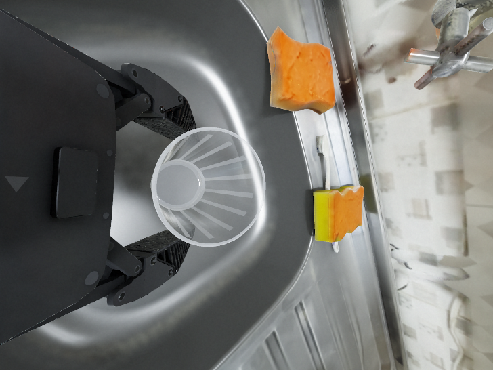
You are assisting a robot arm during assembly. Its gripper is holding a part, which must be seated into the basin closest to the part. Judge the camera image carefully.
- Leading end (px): (178, 184)
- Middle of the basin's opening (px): (156, 182)
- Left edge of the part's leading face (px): (151, 185)
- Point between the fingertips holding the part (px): (198, 185)
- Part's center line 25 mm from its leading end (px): (183, 185)
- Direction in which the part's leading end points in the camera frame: [-0.61, -0.01, 0.80]
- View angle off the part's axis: 13 degrees
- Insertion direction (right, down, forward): [-0.58, -0.02, 0.81]
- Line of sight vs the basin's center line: 6 degrees

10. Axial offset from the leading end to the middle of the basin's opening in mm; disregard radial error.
Hard to tell from nearly end-on: probably 5 to 34 mm. A side view would help.
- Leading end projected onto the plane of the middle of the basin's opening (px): (176, 184)
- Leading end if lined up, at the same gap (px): (158, 182)

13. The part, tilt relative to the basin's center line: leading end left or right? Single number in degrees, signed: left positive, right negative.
+2

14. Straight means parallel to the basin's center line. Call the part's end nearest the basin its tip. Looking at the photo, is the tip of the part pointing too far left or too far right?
It's pointing too far left.

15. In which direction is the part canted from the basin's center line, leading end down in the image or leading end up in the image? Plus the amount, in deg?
0 degrees

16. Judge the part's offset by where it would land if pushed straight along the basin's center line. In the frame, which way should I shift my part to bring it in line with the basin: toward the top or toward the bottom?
top

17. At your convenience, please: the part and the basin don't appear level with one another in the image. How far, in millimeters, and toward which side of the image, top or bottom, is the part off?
Toward the bottom, 3.6 mm

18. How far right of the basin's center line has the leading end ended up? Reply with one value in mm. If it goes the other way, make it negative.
+23.2

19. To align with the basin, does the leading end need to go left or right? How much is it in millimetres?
23.2 mm left
